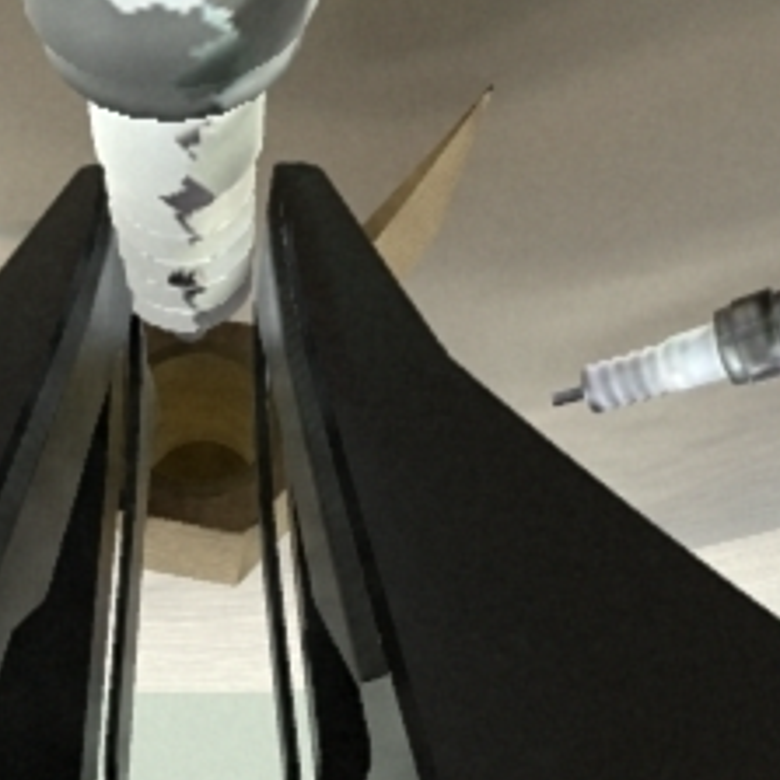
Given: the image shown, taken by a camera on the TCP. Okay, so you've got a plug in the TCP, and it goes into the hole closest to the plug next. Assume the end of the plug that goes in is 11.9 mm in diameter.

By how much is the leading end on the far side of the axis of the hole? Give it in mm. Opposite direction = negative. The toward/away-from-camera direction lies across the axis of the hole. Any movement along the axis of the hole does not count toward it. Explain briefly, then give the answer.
Leading end at (189, 326), hole at (199, 417)
Gap along the axis ≈ 14.9 mm
Pushed straight in, it lands at (192, 374)
Its miss has a component of 43.2 px to the far side
Scale that way ≈ 9.2 px/mm
Offset = 43.2 / 9.2 = 4.7 mm
=> 4.7
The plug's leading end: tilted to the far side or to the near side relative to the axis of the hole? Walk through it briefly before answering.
If it were straight, the plug would be seen about 20° from end-on
It's seen about 29° from end-on
Its tail end leans 29 - 20 = 9° to the far side, so its leading end points to the near side
=> Near side
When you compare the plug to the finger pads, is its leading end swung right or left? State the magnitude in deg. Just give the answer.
Left, 1 deg
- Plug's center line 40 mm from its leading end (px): (172, 18)
